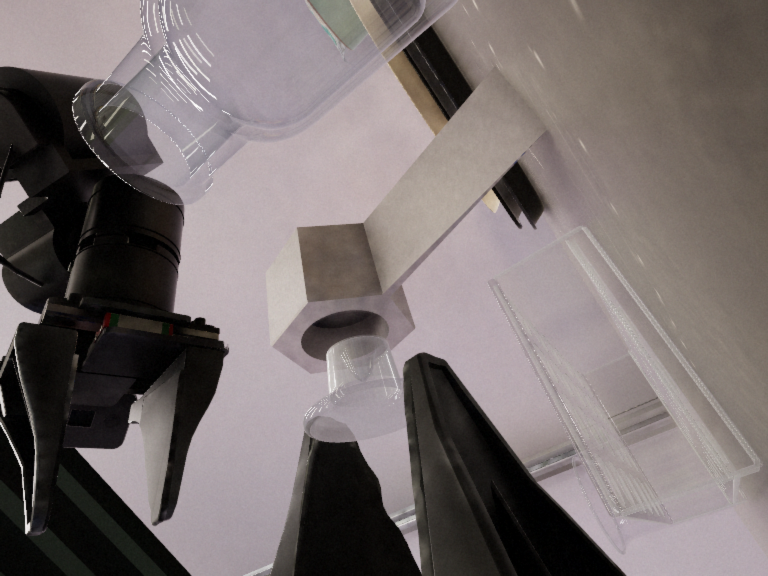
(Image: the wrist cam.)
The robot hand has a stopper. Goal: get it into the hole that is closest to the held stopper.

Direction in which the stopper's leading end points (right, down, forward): [-0.22, -0.80, 0.55]
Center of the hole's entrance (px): (345, 337)

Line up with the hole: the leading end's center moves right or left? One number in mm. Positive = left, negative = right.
+2.8

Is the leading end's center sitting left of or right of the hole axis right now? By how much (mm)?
2.8 mm right
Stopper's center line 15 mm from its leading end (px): (367, 395)
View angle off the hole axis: 57 degrees
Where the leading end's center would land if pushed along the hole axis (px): (355, 342)
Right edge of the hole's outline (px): (389, 328)
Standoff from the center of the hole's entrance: 3.1 mm
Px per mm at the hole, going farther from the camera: 1.8
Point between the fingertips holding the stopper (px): (394, 406)
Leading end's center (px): (357, 350)

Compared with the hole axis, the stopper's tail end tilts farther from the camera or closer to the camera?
Farther

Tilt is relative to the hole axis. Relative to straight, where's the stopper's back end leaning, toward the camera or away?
It's leaning away from the camera.
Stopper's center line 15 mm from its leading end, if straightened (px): (366, 393)
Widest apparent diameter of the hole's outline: 89 px
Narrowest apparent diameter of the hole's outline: 49 px

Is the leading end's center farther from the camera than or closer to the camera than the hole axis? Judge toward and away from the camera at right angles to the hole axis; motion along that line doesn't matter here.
Farther

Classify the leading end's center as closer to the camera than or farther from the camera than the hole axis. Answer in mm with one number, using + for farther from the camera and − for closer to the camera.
+4.1
